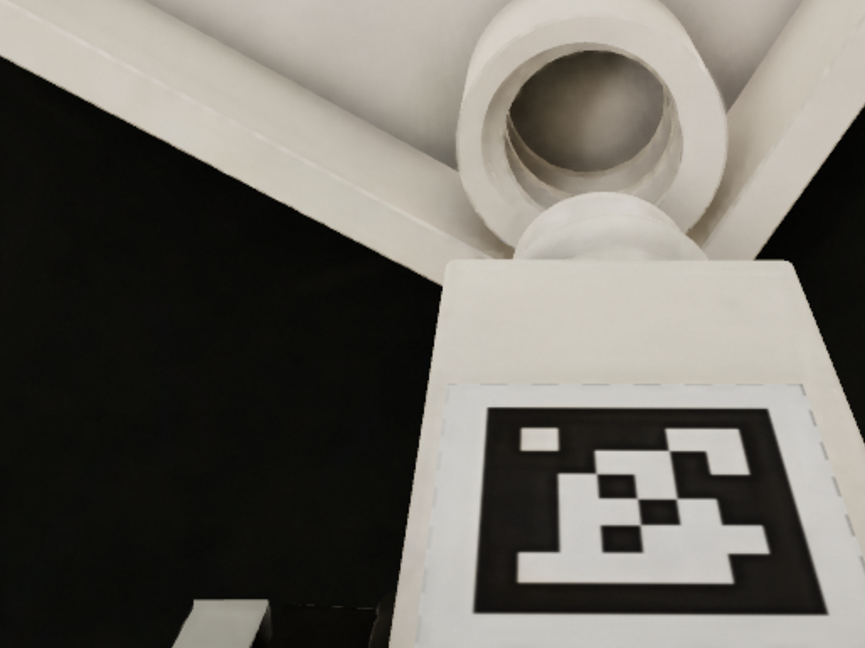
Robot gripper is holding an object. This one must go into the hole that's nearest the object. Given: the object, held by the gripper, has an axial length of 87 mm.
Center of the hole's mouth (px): [585, 141]
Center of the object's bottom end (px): [601, 269]
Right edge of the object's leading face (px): [691, 257]
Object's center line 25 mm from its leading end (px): [613, 397]
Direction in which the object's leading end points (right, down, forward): [0.01, -0.46, 0.89]
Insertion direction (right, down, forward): [0.00, -0.39, 0.92]
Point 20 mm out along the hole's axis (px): [593, 200]
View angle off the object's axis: 29°
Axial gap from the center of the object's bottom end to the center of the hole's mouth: 13 mm
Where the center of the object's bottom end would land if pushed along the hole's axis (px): [595, 224]
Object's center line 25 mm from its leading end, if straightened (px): [616, 379]
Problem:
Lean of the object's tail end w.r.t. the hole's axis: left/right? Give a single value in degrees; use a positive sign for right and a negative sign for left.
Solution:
-1
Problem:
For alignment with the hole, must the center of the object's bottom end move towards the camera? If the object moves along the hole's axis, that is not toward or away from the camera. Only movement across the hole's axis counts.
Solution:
Yes
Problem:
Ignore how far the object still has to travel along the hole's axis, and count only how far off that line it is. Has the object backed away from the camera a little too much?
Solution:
Yes
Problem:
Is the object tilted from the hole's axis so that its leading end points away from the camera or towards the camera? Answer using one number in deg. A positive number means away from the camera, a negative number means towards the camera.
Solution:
-4
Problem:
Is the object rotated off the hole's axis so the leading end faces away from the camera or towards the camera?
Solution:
Towards
